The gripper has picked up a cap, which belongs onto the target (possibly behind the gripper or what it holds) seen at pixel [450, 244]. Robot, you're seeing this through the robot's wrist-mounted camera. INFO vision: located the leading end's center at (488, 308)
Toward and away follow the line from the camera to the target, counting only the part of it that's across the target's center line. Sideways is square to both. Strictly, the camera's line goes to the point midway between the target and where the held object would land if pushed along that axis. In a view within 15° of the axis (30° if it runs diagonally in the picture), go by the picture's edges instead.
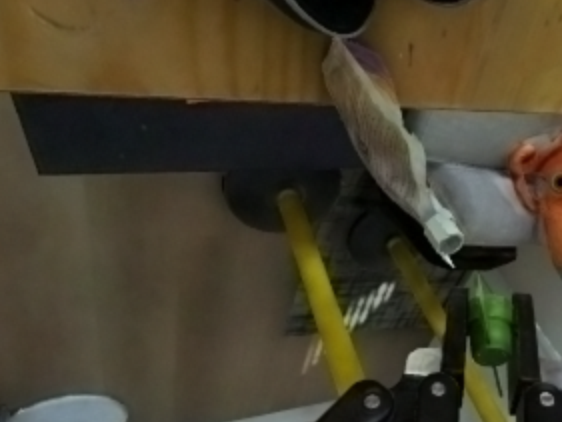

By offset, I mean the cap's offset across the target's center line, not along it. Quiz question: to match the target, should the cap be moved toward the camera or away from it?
Toward it
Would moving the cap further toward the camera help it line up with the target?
Yes
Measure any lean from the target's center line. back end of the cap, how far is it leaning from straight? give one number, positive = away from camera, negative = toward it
-11°
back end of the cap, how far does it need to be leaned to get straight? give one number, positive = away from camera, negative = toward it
+11°
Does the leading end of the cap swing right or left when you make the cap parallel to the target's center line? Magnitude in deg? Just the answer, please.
Left, 23 deg
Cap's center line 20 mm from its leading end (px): (492, 358)
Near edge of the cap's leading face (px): (480, 294)
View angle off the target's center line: 53 deg
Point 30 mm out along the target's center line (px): (488, 301)
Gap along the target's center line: 30.3 mm
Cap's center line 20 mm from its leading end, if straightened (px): (517, 353)
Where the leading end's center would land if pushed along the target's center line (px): (450, 251)
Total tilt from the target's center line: 26 deg
